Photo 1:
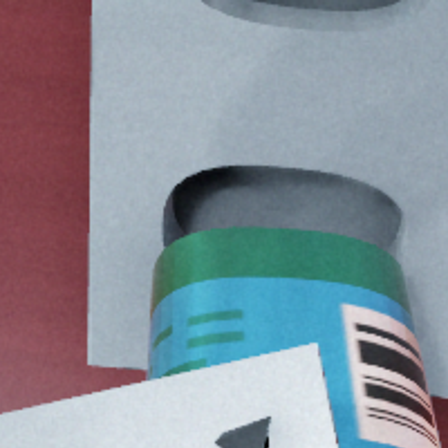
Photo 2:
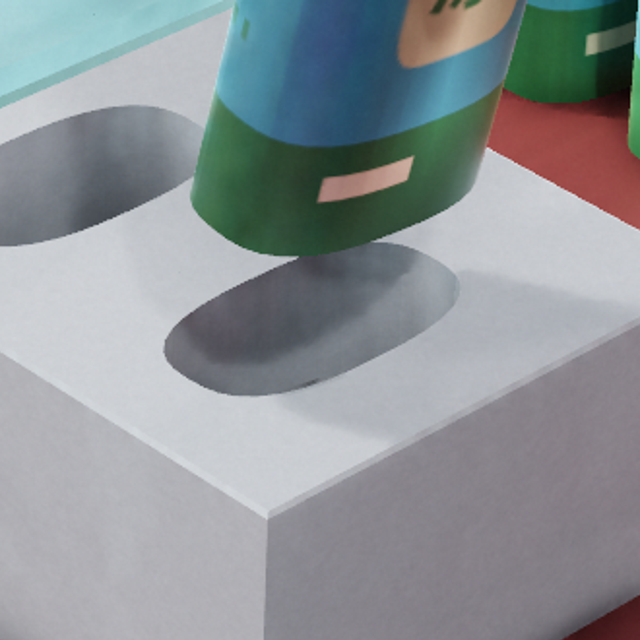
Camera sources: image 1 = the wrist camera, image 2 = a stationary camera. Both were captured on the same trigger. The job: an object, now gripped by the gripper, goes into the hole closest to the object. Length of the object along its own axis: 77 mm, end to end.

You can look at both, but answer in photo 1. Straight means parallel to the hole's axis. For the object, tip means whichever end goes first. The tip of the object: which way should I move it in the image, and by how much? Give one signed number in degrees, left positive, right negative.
-5°

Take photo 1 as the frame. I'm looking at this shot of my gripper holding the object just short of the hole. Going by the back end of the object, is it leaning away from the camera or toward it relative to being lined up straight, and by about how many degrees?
Away from the camera, 9°

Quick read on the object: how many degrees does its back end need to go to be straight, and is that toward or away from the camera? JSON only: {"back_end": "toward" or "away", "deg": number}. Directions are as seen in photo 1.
{"back_end": "toward", "deg": 9}

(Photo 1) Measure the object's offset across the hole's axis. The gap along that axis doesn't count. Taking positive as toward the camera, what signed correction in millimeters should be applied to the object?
+2.7 mm
